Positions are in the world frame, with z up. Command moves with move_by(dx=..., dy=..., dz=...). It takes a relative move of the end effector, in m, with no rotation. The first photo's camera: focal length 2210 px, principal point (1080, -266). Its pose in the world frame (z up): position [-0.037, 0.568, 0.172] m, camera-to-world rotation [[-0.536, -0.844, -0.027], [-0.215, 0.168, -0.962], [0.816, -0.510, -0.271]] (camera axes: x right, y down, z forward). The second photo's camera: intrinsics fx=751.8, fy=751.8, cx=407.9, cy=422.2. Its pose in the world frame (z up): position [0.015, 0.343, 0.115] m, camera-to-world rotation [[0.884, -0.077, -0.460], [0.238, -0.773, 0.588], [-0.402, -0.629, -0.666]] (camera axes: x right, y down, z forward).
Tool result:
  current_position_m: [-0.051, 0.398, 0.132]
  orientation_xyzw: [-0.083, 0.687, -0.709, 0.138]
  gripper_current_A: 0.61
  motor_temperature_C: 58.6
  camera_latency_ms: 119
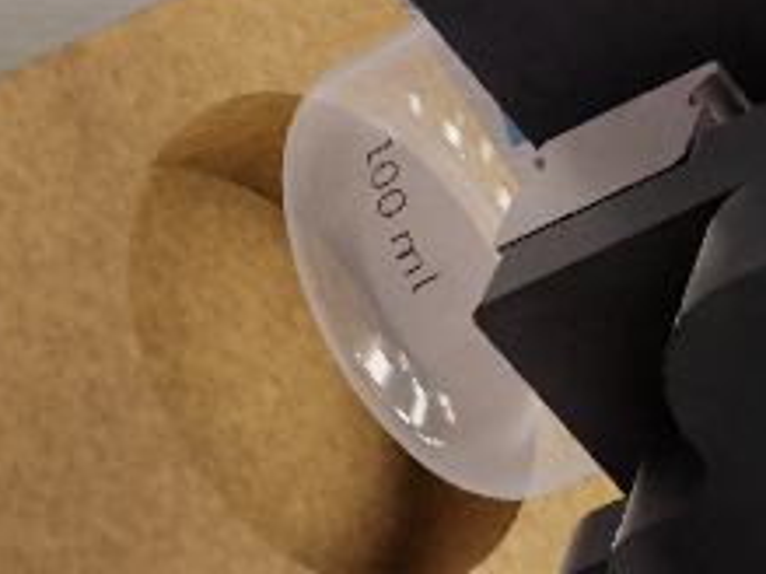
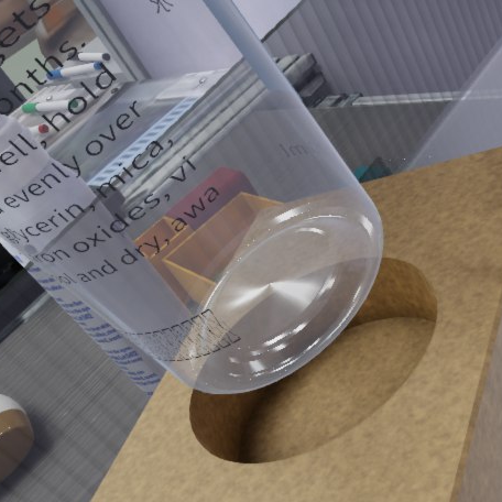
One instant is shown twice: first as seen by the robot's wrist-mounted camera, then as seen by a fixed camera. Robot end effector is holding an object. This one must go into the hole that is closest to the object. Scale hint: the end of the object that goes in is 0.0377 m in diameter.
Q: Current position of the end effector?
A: [-0.051, 0.398, 0.132]
